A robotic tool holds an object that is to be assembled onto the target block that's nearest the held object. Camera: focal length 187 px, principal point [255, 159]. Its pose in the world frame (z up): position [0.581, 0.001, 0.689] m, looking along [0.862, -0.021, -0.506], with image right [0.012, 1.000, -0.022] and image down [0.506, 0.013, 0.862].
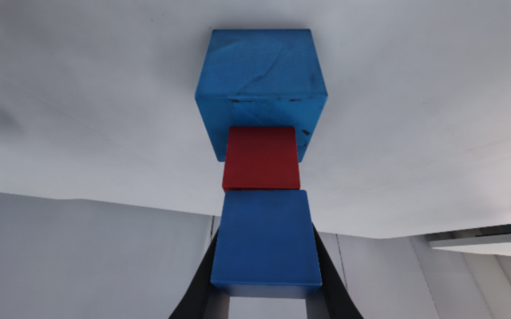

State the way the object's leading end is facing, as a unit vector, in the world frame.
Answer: [0.20, 0.01, -0.98]
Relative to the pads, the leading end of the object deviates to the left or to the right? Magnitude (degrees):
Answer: 0°
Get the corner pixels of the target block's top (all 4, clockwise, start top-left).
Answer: [220, 187], [301, 188], [289, 211], [231, 209]
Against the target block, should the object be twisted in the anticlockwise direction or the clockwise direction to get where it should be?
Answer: clockwise
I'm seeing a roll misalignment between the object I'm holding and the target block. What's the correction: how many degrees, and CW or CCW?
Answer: 4° CW
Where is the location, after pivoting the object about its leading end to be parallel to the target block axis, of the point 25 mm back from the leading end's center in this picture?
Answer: [266, 279]
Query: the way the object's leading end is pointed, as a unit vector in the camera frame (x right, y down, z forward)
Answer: [0.03, -0.74, 0.67]
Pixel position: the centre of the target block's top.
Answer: [260, 200]
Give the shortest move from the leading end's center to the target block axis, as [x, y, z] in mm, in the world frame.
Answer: [-0.1, -2.4, 0.0]
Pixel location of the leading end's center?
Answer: [266, 208]
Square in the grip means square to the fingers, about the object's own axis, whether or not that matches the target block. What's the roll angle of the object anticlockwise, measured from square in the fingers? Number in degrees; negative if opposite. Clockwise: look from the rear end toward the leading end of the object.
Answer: 1
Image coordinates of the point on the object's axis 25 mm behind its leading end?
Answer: [266, 278]
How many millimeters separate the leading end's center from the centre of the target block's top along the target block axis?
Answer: 3.1 mm
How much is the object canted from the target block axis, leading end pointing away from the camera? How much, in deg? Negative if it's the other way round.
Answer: 12
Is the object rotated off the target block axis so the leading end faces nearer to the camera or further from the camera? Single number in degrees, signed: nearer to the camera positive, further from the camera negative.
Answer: -12
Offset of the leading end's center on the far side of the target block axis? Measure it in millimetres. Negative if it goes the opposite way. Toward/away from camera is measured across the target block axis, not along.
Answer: 0.2
